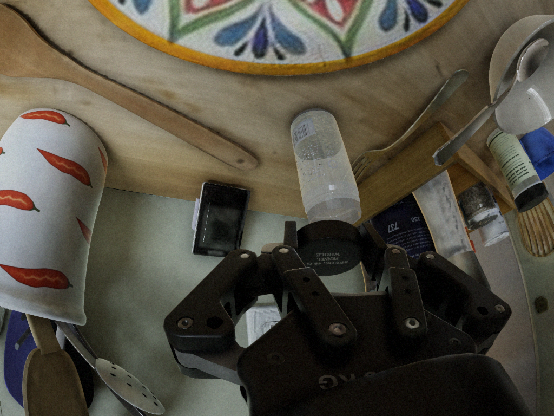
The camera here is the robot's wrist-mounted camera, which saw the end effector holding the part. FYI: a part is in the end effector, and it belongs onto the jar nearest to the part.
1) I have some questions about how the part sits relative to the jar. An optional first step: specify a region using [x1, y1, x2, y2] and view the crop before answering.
[250, 120, 430, 300]
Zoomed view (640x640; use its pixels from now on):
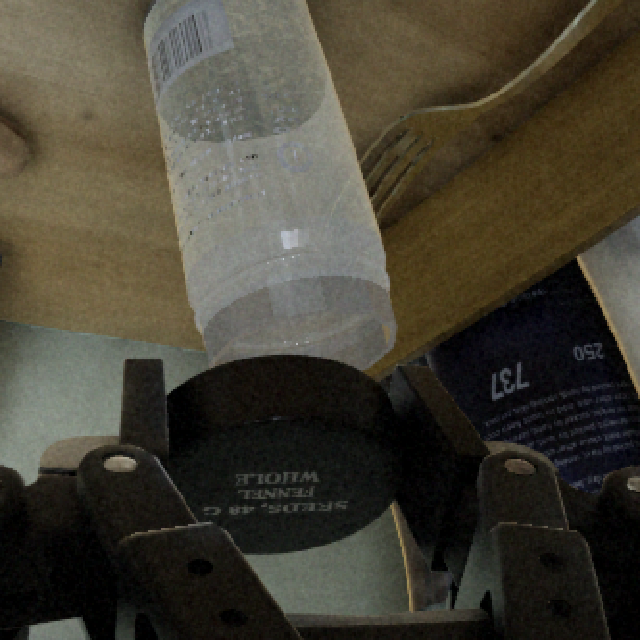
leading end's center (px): [271, 435]
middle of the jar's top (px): [304, 355]
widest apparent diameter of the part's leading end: 248 px
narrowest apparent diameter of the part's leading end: 146 px
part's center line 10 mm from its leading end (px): [275, 479]
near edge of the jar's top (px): [298, 314]
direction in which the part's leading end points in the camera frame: [0.05, -0.73, 0.68]
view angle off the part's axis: 54.8 degrees
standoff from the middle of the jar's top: 21.0 mm

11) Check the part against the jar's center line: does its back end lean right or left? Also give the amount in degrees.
left, 3.6 degrees

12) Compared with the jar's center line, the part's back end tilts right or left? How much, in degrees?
left, 3.6 degrees

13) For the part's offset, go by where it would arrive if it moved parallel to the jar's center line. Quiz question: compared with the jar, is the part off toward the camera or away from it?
Toward it

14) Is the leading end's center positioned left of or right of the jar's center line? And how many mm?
left, 9.5 mm

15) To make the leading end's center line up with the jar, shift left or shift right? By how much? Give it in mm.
right, 9.5 mm

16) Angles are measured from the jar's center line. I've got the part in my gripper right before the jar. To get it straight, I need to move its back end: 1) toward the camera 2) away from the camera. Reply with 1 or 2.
2

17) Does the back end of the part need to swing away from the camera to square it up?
Yes
